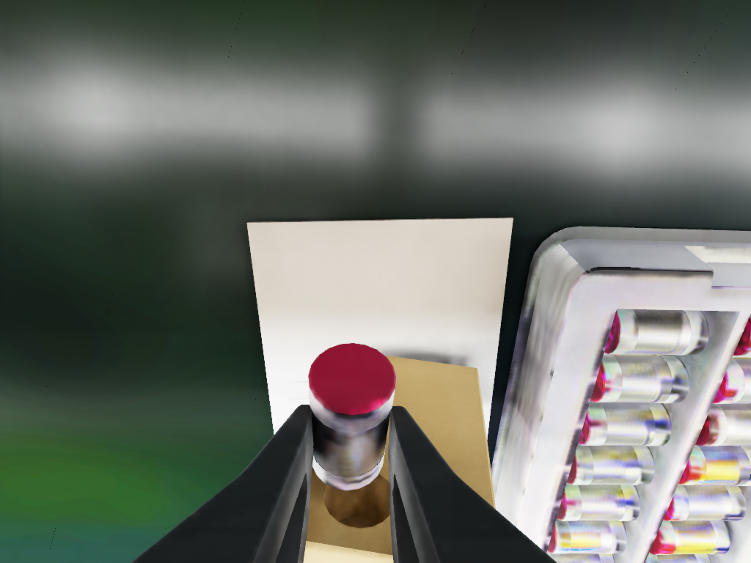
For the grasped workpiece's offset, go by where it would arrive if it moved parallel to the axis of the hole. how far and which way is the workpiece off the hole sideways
4.1 mm left
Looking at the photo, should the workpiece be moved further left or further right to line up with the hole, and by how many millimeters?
Further right, 4.1 mm
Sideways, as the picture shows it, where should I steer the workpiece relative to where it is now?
Further right
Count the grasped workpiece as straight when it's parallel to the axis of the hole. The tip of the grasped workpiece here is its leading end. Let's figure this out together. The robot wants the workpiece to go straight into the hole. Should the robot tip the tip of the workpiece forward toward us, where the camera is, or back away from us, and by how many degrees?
Forward toward us, 16 degrees.
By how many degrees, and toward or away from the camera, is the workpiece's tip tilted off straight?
16 degrees, away from the camera.
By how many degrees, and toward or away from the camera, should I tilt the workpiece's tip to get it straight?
16 degrees, toward the camera.
